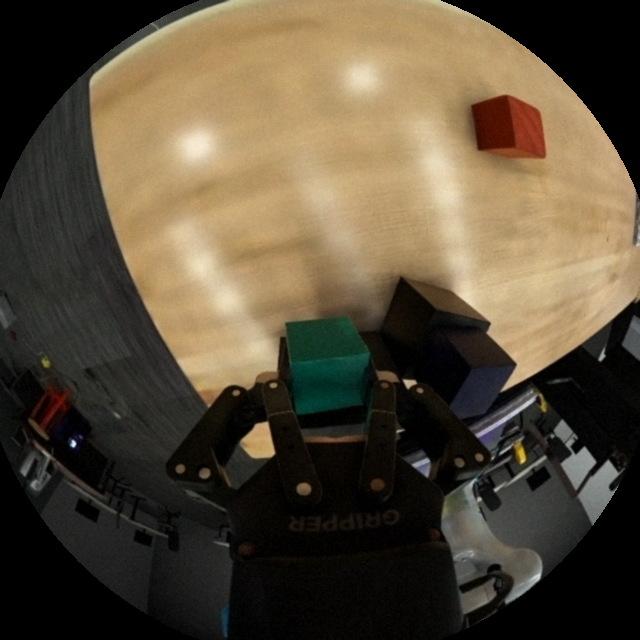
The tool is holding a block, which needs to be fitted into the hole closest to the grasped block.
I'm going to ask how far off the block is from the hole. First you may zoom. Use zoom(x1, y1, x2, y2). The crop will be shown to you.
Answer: zoom(200, 280, 420, 500)
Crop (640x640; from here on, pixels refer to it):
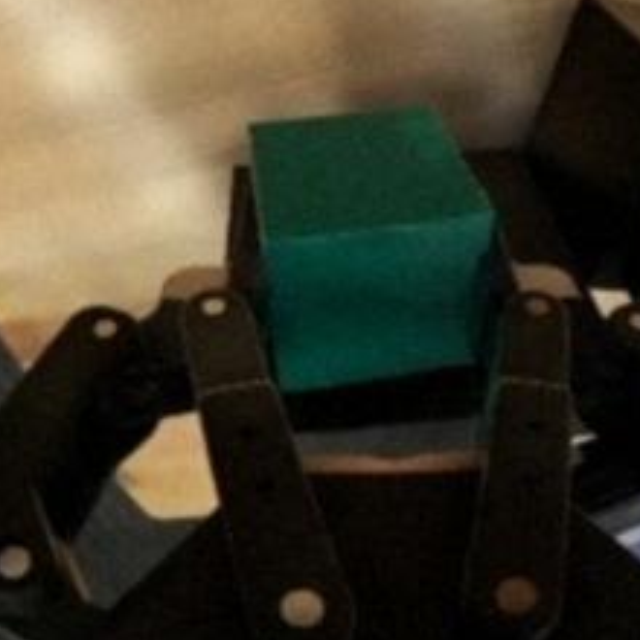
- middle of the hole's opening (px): (439, 313)
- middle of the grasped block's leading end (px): (361, 315)
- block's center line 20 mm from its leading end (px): (361, 256)
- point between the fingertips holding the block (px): (363, 213)
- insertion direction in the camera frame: [0.02, 0.87, 0.50]
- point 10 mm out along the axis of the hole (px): (441, 285)
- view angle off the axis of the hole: 43.8°
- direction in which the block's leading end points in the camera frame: [0.01, 0.87, 0.49]
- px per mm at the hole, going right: 3.9
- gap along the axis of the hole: 2 mm
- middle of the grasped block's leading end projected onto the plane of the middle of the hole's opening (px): (361, 320)
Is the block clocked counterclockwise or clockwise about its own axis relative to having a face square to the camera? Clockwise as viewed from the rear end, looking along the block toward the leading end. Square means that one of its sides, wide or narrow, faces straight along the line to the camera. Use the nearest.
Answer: counterclockwise
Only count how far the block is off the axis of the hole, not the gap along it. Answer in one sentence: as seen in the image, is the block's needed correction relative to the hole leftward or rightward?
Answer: Its needed correction is rightward.
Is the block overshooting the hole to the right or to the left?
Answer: left
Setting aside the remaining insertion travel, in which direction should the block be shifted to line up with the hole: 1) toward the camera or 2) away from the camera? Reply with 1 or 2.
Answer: 2
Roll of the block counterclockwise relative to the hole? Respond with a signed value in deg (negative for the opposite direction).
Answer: 5.6
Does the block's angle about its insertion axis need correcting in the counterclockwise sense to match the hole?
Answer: No.
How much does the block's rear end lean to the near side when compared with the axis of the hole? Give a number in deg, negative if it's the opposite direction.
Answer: -0.3
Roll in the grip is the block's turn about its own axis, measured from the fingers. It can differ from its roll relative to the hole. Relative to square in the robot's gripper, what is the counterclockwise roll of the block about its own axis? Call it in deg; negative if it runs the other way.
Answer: 9.0
